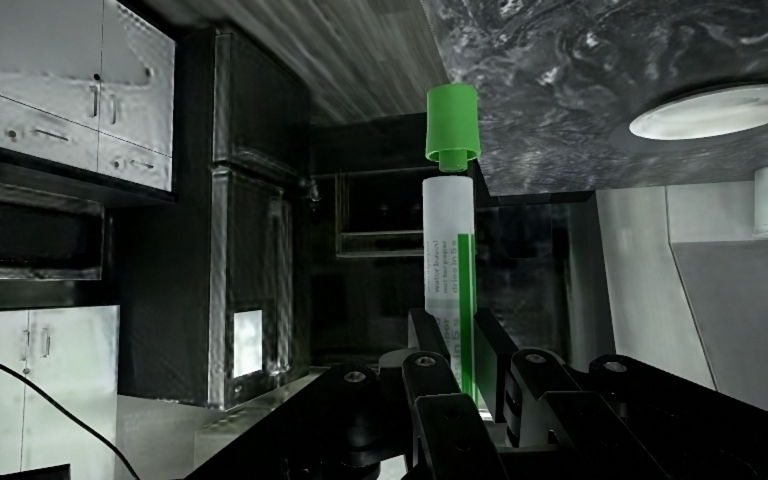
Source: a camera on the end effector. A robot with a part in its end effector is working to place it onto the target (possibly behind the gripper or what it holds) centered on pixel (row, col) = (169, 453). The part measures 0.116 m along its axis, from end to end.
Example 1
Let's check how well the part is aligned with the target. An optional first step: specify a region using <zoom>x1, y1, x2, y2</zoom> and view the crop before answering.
<zoom>390, 130, 520, 260</zoom>
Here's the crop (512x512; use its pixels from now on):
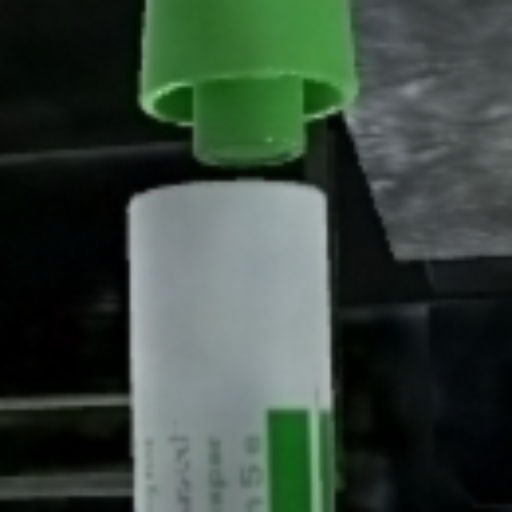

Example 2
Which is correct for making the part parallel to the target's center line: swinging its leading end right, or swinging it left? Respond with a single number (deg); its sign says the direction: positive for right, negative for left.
0

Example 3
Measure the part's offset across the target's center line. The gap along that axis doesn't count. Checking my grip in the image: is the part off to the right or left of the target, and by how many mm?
Left, 2.0 mm

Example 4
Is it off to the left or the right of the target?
left

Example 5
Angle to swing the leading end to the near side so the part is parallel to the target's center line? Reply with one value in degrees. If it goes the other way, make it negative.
-4

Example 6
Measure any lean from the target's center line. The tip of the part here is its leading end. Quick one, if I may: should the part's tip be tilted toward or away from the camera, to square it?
Away

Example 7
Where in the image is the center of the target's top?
(249,156)

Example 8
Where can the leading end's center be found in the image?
(226,194)

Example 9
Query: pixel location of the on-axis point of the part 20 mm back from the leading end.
(231,425)

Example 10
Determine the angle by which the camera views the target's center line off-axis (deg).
77°

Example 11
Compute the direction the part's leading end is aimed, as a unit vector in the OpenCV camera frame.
[-0.02, -1.00, 0.03]

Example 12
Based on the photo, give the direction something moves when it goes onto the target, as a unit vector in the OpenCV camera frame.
[-0.01, -1.00, 0.09]

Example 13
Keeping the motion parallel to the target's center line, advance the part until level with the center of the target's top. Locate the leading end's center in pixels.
(225,157)
